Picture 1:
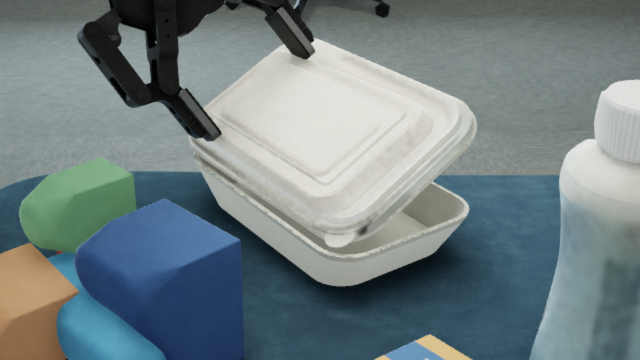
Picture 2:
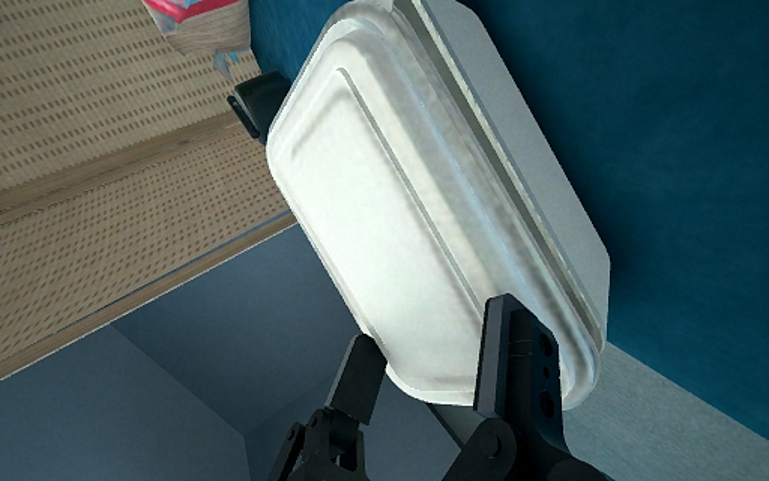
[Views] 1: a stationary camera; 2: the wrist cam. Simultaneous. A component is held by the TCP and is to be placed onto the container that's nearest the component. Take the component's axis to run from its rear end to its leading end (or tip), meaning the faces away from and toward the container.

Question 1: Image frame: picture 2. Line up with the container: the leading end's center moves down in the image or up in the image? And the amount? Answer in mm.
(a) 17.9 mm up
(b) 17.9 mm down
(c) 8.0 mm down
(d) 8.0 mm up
d
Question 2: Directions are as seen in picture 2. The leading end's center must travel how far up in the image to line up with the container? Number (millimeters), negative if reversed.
8.0
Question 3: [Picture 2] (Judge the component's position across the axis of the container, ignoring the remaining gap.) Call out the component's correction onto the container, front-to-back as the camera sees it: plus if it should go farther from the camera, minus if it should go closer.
-5.1 mm
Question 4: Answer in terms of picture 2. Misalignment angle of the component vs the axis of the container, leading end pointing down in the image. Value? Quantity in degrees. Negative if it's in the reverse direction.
1
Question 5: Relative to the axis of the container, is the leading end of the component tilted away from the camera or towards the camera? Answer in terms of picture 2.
away
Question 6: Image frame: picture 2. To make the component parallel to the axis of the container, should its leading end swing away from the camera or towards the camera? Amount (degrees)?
towards, 27°
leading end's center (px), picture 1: (323, 132)
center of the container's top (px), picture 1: (324, 178)
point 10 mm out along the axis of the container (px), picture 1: (324, 164)
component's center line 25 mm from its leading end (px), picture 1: (309, 104)
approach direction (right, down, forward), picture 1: [-0.01, 0.89, 0.45]
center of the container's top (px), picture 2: (436, 198)
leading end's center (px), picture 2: (398, 239)
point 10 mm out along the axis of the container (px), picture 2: (422, 207)
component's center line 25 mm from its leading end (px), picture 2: (366, 258)
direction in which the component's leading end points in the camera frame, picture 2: [0.62, -0.36, 0.70]
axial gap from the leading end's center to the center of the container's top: 29.0 mm
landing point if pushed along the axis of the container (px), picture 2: (440, 213)
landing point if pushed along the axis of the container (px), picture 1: (323, 172)
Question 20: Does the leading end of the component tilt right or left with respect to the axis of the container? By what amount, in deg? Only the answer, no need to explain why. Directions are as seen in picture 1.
right, 20°
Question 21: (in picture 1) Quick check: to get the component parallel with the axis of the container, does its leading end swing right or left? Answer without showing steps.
left
